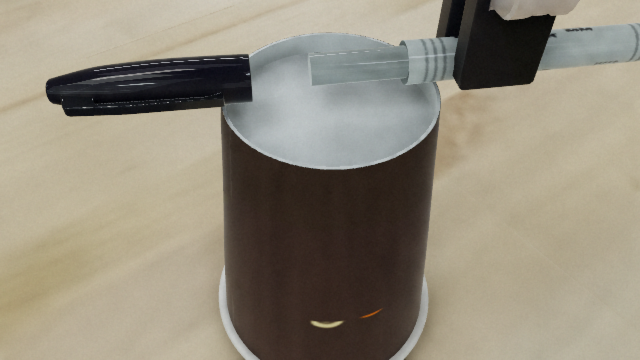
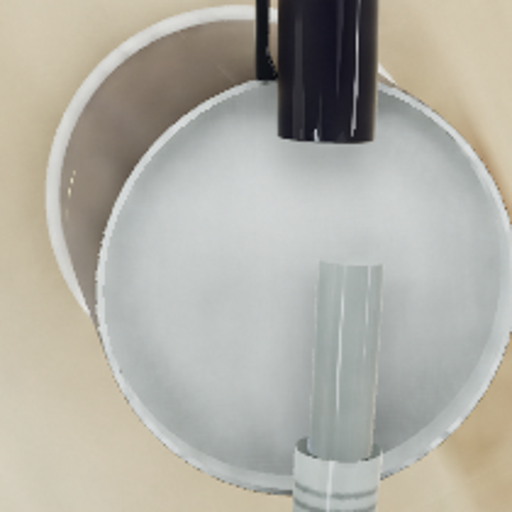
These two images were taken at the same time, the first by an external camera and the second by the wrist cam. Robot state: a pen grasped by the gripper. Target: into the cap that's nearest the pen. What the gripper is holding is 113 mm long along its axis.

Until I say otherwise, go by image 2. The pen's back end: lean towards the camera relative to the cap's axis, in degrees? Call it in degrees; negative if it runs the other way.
2
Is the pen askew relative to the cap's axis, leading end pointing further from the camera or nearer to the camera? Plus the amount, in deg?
2° further
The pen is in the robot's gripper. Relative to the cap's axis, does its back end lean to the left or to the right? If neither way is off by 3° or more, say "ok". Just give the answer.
ok
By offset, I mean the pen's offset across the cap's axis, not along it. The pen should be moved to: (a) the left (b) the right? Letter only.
a
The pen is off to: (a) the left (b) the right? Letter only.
b
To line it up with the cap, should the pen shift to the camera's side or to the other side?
the camera's side
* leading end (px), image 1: [309, 70]
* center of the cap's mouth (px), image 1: [251, 78]
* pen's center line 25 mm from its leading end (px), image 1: [398, 62]
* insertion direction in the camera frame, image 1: [-0.99, 0.09, -0.11]
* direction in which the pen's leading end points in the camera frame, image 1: [-0.99, 0.10, -0.08]
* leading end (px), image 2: [350, 260]
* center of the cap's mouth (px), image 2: [325, 139]
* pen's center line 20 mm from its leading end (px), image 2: [342, 403]
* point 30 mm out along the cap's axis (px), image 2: [316, 361]
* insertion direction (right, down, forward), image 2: [0.00, -0.93, -0.36]
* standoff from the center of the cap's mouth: 16.3 mm
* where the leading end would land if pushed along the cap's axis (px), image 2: [355, 139]
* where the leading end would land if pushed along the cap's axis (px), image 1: [250, 73]
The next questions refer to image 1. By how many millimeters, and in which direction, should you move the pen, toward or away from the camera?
4.5 mm toward the camera
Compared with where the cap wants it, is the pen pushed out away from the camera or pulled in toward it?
Pushed out
